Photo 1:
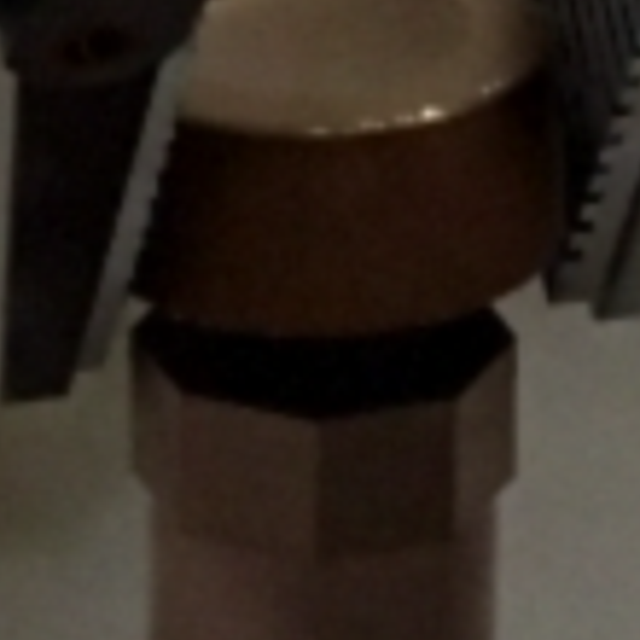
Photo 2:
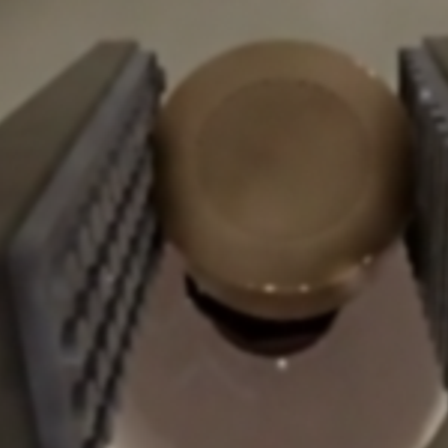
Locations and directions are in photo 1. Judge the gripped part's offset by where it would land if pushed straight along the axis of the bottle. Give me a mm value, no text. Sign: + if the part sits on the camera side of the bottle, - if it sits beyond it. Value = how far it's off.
-5.1

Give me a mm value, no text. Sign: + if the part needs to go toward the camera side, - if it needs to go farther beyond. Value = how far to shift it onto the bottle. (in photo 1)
5.1

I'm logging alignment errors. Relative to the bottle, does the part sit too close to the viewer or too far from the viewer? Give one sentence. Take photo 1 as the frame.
It sits too far from the viewer.

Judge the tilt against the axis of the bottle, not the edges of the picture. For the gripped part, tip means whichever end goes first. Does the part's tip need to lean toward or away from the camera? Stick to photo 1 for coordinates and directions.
It needs to lean away from the camera.

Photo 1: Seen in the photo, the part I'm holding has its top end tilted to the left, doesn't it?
Yes

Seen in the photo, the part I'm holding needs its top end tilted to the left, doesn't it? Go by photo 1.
No

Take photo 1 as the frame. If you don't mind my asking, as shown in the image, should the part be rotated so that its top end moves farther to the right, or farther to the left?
Its top end should move 3° farther to the right.
